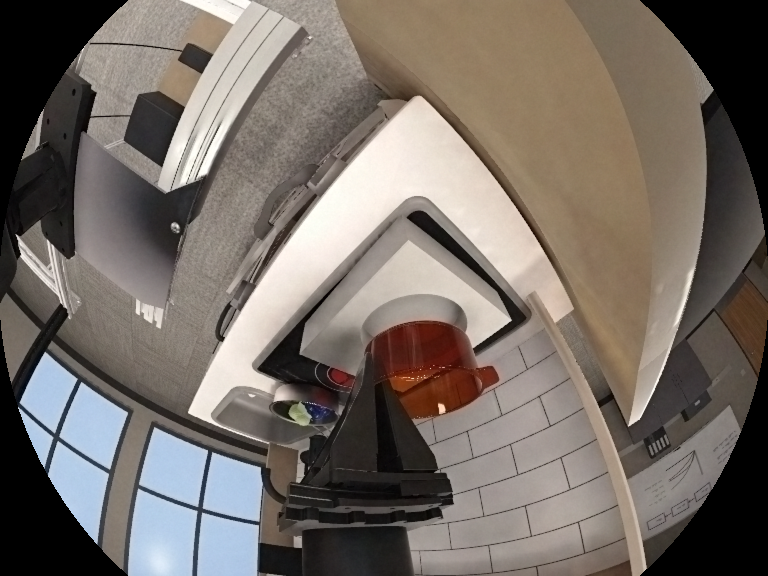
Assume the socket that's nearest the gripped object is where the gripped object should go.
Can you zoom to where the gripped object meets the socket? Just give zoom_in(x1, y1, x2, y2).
zoom_in(340, 270, 520, 450)
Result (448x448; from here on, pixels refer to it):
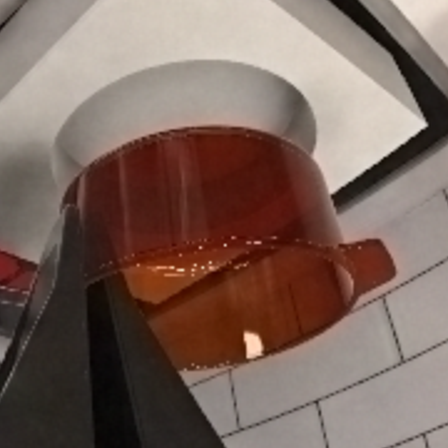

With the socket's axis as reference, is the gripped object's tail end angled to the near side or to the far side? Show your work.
If it were straight, the gripped object would be seen about 55° from end-on
It's seen about 57° from end-on
Its tail end leans 57 - 55 = 2° to the far side, so its leading end points to the near side
=> far side

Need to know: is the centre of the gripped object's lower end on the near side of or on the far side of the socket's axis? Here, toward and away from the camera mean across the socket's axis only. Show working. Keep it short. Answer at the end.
Leading end at (192, 205), socket at (186, 160)
Gap along the axis ≈ 12.4 mm
Pushed straight in, it lands at (187, 173)
Its miss has a component of 13.0 px to the far side
Scale that way ≈ 1.98 px/mm
Offset = 13.0 / 1.98 = 6.6 mm
=> far side
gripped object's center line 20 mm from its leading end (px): (200, 262)
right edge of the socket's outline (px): (317, 135)
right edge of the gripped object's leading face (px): (319, 183)
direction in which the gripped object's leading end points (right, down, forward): [-0.03, -0.68, 0.73]
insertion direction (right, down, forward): [-0.06, -0.64, 0.76]
